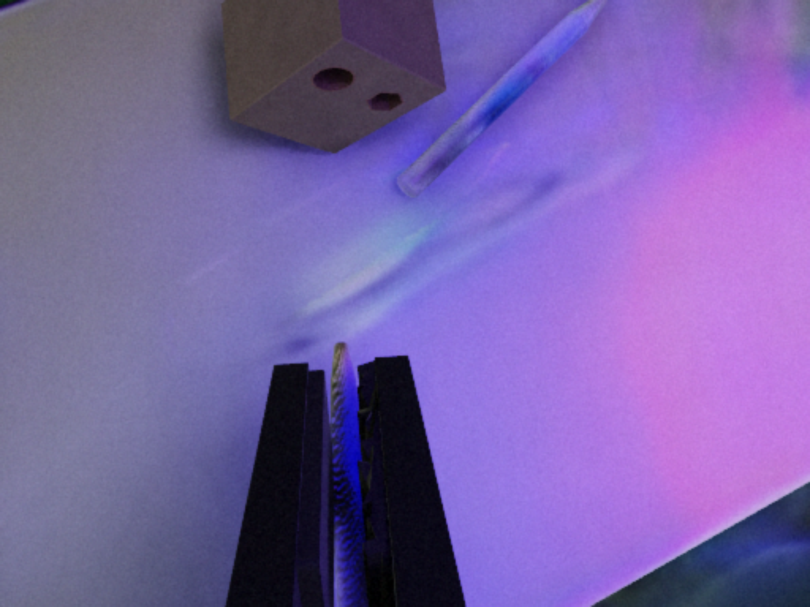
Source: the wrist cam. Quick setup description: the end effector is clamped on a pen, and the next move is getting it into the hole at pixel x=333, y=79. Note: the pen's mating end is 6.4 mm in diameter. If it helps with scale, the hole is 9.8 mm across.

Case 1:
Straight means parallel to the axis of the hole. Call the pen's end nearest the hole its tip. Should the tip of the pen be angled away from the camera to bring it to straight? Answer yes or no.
no
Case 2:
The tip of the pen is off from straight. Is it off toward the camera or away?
away
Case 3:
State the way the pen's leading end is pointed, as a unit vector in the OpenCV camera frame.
[-0.11, -0.82, 0.56]
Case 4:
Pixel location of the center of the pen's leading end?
[340, 343]
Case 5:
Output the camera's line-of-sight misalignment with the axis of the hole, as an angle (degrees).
59
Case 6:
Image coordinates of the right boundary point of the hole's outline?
[353, 77]
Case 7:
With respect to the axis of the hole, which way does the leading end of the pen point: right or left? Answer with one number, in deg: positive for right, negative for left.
+1
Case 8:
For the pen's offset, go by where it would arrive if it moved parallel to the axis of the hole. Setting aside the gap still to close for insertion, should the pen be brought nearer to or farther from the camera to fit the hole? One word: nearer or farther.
nearer
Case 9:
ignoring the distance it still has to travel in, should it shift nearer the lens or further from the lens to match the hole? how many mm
nearer the lens, 4.9 mm
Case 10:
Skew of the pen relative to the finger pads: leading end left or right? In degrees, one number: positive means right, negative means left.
-1
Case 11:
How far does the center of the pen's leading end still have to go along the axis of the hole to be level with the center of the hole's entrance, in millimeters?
64.5 mm
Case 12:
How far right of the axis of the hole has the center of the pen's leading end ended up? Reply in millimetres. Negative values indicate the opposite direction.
-5.0
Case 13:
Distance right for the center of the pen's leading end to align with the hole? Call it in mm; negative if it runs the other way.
+5.0
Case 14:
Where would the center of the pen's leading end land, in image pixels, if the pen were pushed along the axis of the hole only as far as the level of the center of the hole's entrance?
[314, 91]
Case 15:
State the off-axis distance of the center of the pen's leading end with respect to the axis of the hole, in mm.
7.0
